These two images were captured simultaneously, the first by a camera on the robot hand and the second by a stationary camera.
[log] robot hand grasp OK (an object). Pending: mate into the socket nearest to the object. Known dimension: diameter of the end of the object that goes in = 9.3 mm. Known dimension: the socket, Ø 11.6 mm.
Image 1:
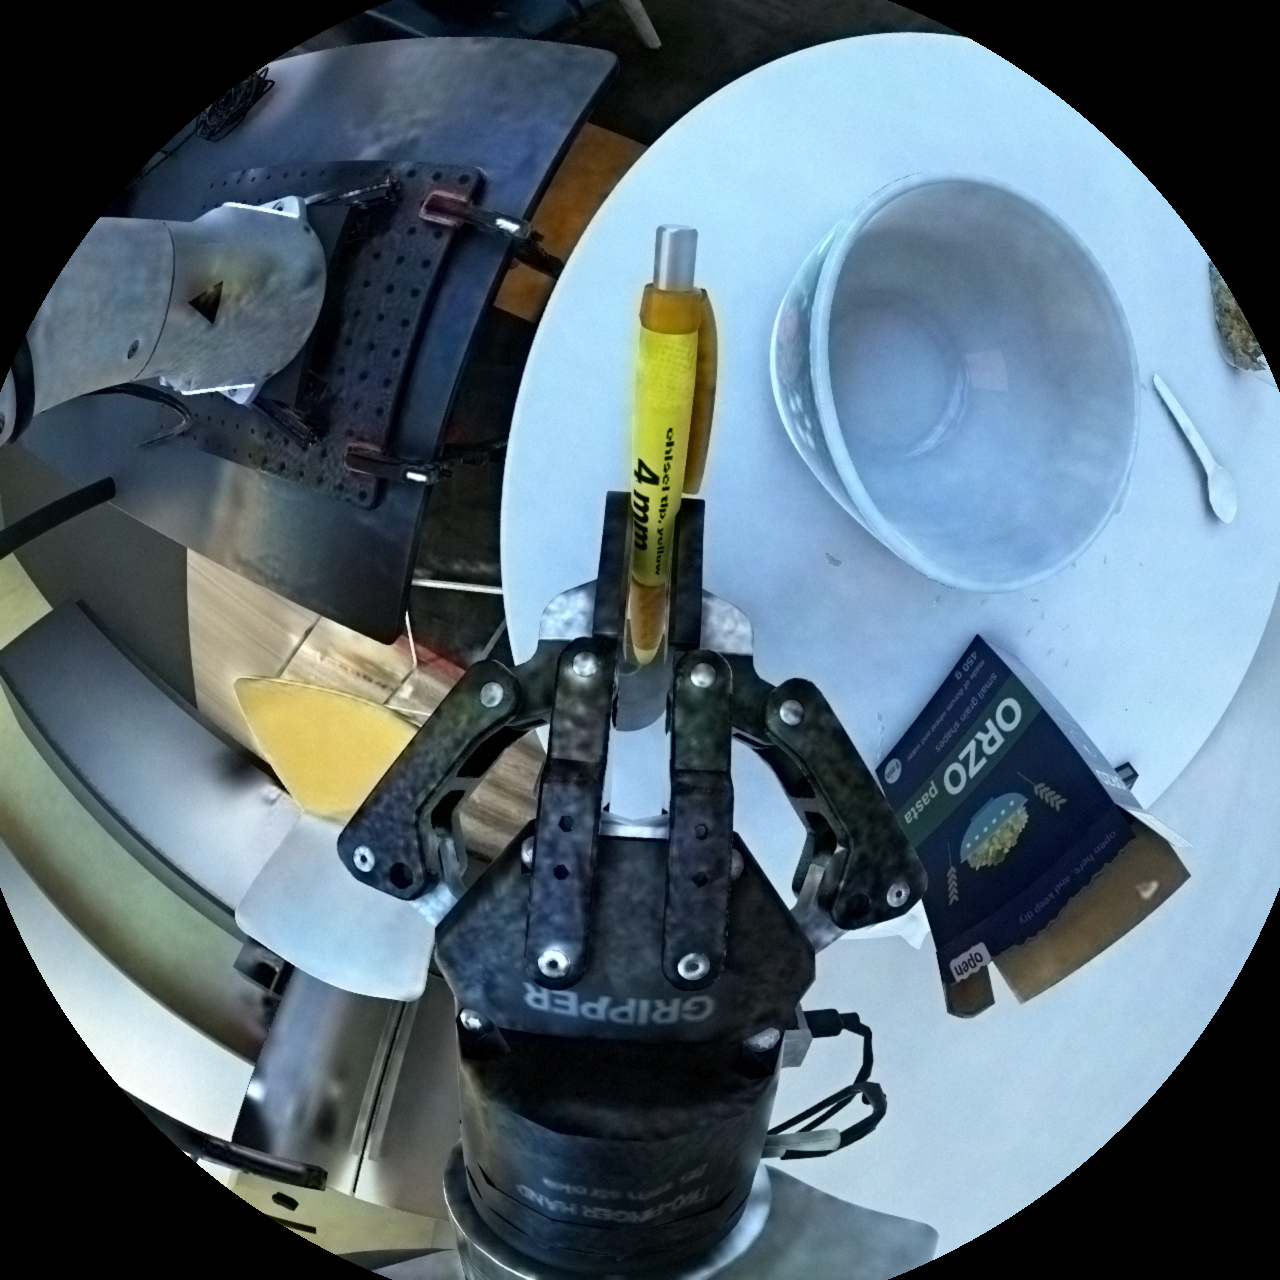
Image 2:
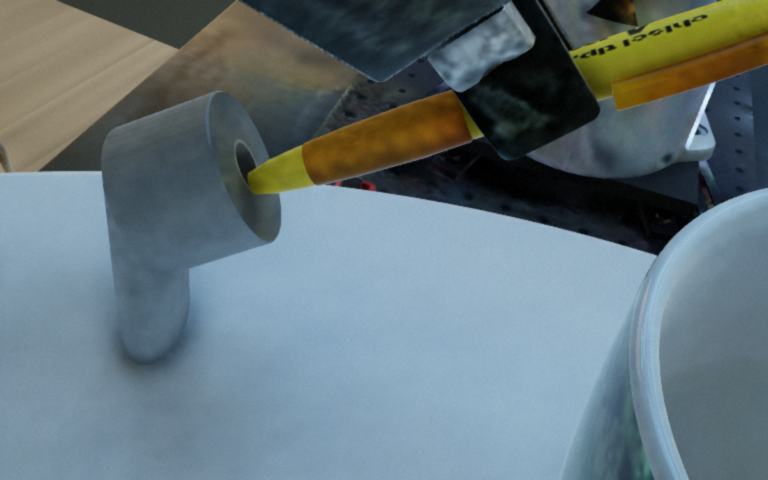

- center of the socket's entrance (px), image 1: (625, 659)
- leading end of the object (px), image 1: (644, 658)
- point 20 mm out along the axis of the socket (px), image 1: (624, 630)
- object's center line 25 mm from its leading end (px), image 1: (647, 621)
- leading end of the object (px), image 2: (250, 184)
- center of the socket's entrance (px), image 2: (247, 166)
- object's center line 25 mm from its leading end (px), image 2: (353, 150)
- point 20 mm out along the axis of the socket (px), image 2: (327, 139)
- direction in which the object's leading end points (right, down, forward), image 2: [-0.94, 0.28, 0.21]
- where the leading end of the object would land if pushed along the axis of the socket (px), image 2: (245, 185)
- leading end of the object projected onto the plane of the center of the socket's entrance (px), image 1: (644, 660)

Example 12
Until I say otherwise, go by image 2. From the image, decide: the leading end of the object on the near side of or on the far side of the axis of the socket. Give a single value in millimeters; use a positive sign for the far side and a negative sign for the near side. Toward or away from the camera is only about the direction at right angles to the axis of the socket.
-6.0

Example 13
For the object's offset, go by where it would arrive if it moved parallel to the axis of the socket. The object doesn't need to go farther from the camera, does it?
Yes, it does.

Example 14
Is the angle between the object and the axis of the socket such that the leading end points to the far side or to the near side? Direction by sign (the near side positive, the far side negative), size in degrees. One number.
-1

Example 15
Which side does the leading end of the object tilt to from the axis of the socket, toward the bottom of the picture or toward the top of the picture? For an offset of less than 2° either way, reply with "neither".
neither

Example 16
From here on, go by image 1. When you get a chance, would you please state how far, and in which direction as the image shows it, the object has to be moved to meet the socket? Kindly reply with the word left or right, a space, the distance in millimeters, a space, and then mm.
left 7.2 mm

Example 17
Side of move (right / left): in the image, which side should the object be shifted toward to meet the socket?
Left

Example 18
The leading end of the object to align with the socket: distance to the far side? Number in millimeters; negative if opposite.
+0.5
